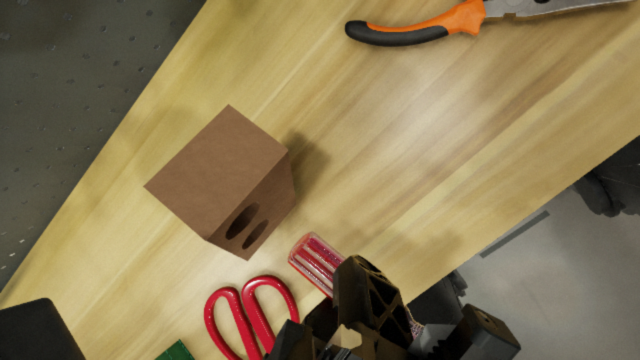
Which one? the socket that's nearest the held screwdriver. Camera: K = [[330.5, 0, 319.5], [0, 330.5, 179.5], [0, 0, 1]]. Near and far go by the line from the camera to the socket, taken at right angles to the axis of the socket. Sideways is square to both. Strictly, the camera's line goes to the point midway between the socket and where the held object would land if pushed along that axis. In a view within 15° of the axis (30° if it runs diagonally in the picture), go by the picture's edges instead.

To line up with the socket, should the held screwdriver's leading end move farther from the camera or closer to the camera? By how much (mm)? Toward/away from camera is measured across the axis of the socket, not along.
Closer, 0.7 mm
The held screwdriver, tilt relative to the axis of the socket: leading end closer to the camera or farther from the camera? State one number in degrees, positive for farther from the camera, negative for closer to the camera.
7
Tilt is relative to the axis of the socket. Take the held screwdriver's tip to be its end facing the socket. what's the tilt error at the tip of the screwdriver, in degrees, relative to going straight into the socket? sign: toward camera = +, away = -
-7°
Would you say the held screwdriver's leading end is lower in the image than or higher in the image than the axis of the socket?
Higher
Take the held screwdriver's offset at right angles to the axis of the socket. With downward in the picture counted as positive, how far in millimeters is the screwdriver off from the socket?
-8.8 mm
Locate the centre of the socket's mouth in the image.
(243, 220)
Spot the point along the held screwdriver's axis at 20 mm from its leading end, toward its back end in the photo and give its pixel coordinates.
(326, 268)
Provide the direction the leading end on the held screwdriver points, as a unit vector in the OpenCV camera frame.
[-0.77, -0.56, 0.30]
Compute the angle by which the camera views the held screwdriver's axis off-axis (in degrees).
76°
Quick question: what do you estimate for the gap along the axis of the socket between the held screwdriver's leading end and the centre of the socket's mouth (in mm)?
32.3 mm
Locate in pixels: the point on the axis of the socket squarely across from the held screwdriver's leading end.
(287, 257)
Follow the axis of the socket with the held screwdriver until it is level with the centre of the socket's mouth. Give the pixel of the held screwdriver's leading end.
(254, 208)
